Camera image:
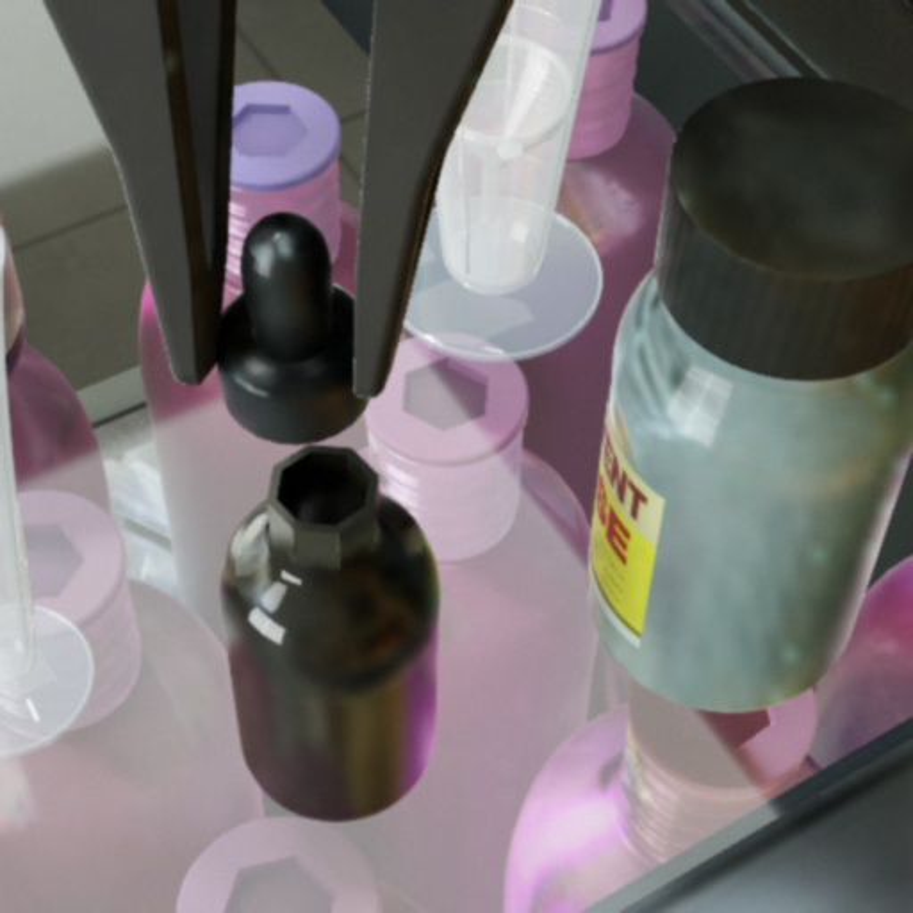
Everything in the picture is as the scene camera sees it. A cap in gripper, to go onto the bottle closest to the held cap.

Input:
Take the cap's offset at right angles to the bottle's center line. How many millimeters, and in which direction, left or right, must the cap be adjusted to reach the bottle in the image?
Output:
2.6 mm, right
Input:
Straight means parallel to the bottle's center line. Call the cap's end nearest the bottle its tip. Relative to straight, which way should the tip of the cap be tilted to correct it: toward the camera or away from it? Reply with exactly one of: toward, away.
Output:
toward
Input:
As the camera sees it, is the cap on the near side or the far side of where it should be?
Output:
the far side
